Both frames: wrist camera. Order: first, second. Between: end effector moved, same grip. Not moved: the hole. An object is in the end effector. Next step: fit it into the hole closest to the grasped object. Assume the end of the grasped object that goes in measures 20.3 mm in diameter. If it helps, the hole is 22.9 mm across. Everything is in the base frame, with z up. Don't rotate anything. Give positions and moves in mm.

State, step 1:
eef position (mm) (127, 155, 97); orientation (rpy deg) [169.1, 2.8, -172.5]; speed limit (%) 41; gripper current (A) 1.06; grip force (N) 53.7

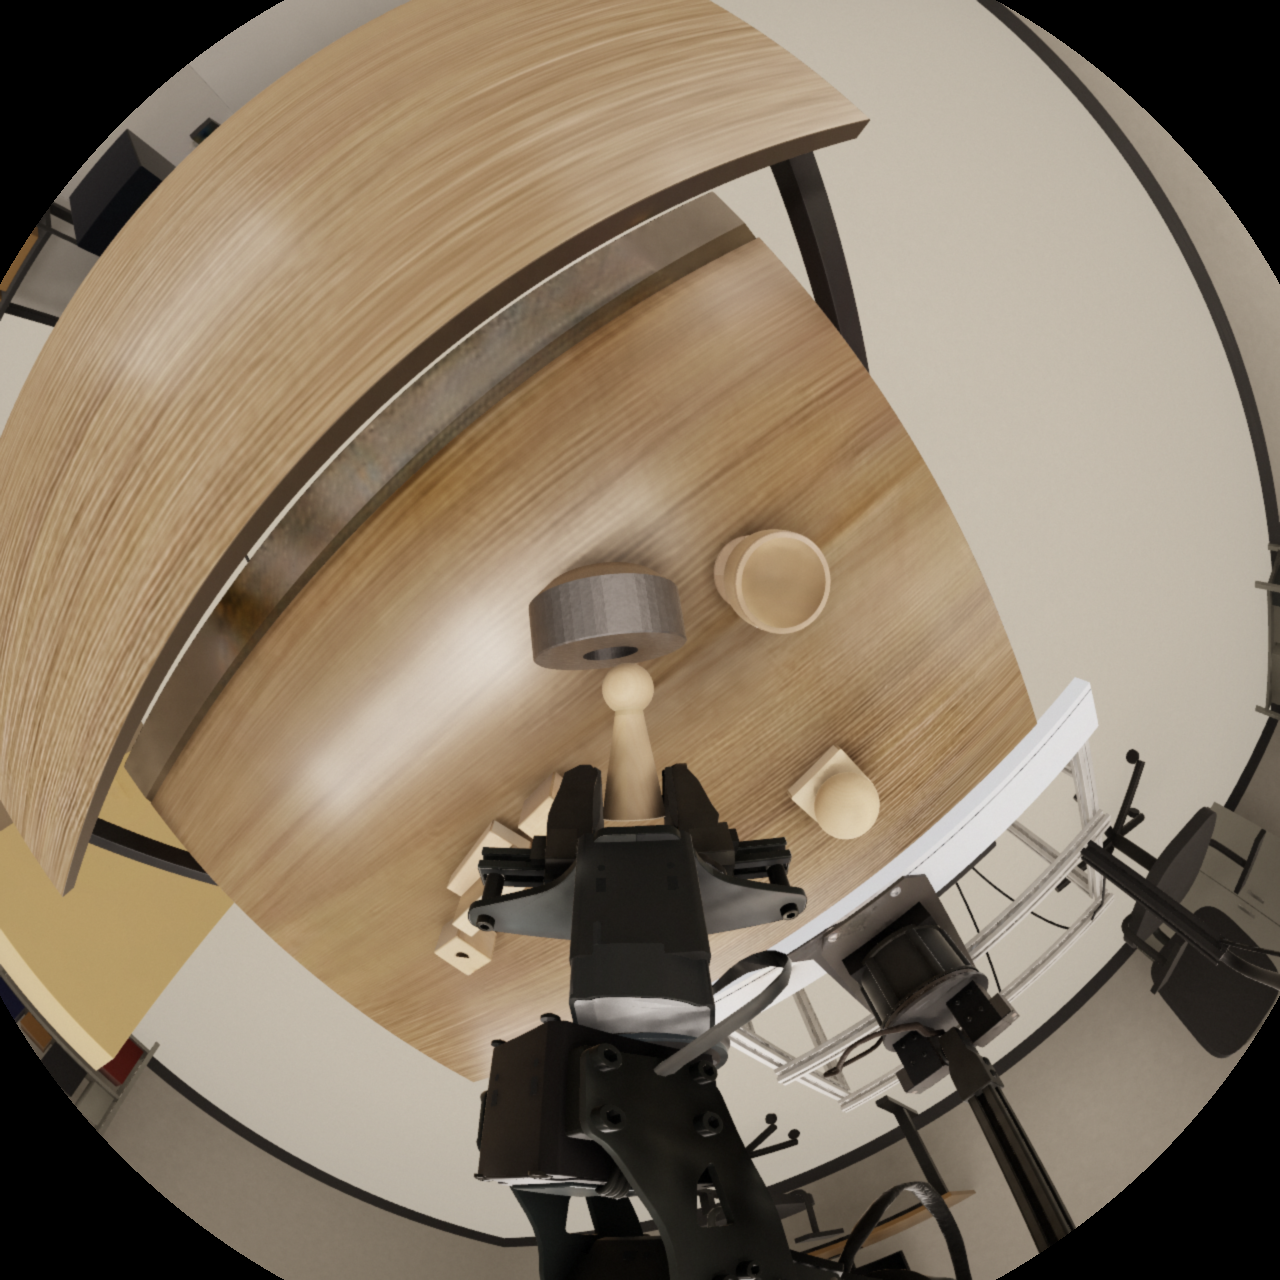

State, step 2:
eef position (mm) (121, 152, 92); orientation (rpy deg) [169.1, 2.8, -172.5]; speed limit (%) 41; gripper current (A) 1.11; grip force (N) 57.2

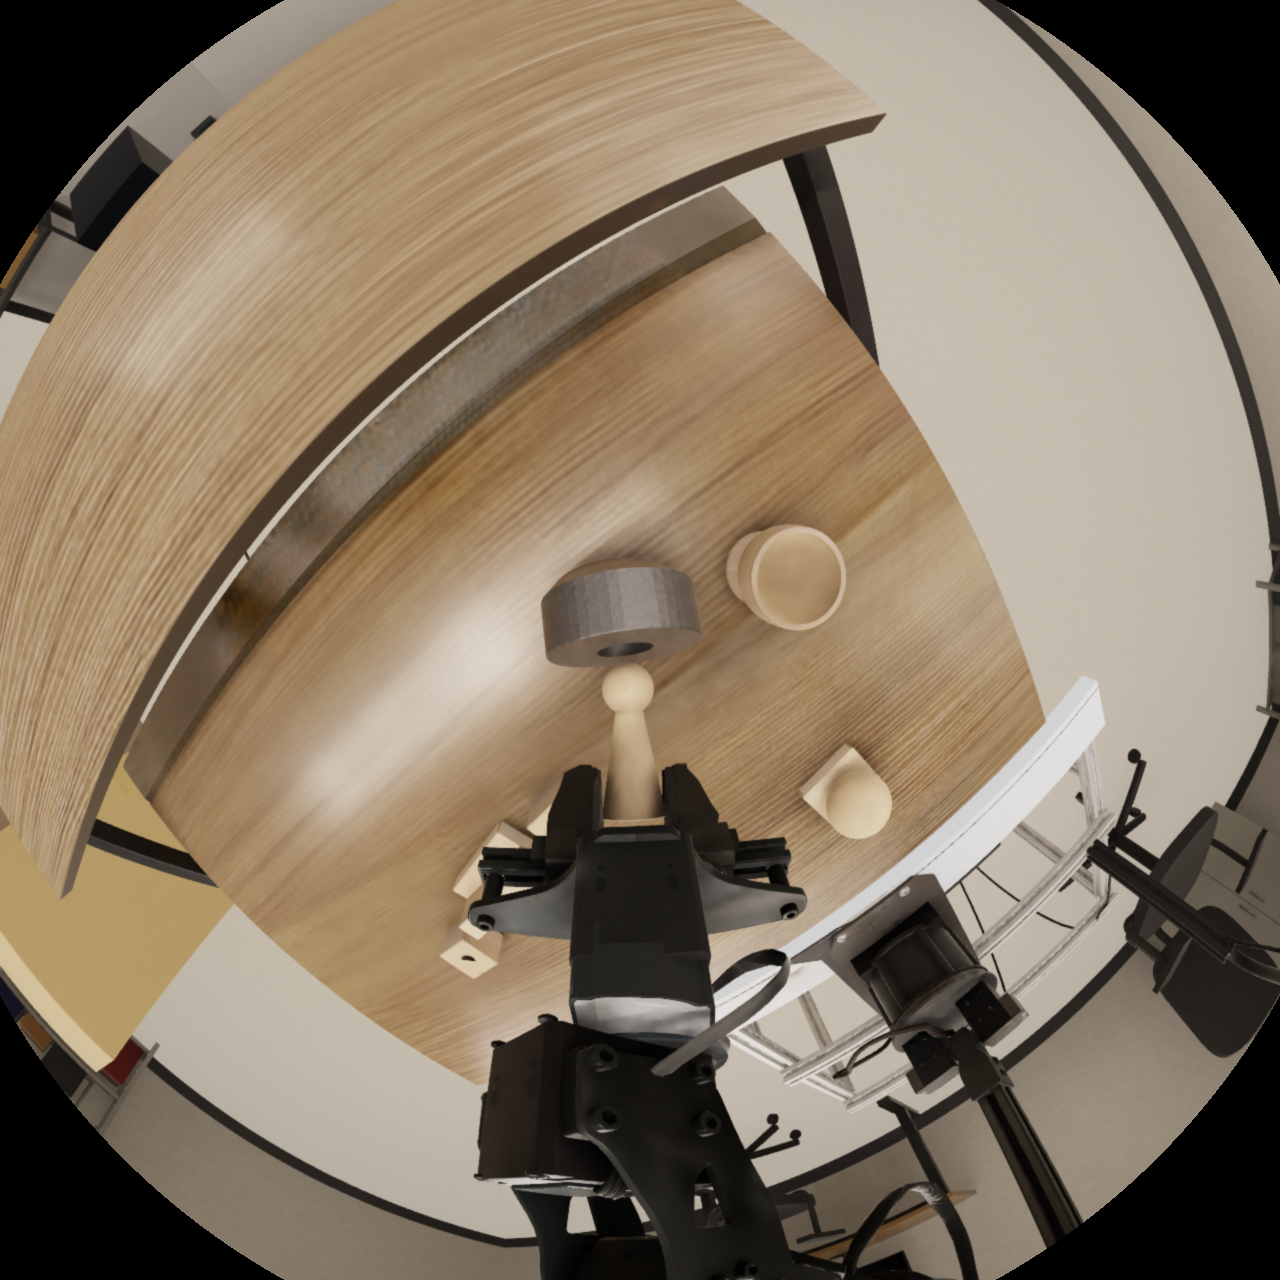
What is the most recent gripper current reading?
1.11 A
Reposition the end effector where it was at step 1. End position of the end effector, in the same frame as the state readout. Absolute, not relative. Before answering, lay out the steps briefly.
Now at (121, 152, 92)
Move by (6, 3, 5)
x: 121 + 6 = 127
y: 152 + 3 = 155
z: 92 + 5 = 97
So: (127, 155, 97)
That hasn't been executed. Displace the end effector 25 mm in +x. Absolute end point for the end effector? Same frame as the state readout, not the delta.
(146, 152, 92)
